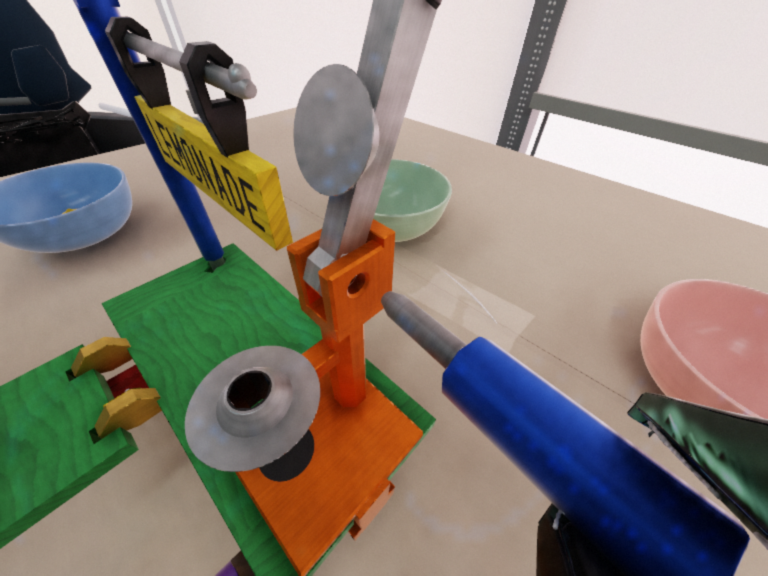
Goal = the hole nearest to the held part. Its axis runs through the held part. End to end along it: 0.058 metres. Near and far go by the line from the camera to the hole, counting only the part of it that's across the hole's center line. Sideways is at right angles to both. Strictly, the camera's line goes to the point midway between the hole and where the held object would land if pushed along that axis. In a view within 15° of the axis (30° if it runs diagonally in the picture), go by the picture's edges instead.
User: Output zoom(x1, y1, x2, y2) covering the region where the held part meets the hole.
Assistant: zoom(310, 180, 520, 390)
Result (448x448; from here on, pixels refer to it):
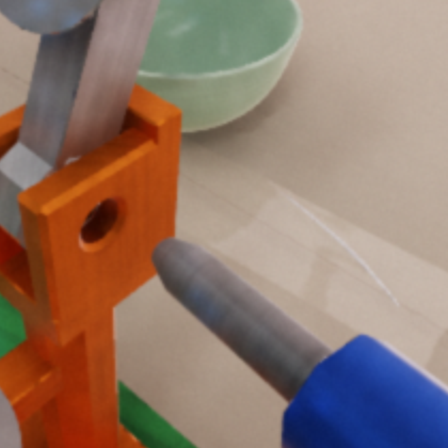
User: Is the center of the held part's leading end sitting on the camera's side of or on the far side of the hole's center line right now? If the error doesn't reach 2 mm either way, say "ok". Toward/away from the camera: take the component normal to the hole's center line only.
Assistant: camera's side
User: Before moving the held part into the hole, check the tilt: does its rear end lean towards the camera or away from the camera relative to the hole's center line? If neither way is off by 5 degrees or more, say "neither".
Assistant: towards
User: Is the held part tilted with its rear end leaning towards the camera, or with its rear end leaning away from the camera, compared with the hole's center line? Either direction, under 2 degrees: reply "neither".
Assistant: towards
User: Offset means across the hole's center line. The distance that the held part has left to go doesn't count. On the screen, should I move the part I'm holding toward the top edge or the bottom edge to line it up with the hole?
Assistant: bottom
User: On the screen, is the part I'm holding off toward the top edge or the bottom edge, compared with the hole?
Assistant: top
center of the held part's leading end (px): (164, 251)
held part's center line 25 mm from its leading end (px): (337, 399)
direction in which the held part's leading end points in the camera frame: [-0.57, -0.47, 0.67]
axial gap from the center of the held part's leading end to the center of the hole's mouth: 12 mm
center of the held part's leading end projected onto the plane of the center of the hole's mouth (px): (89, 197)
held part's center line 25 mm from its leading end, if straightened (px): (363, 395)
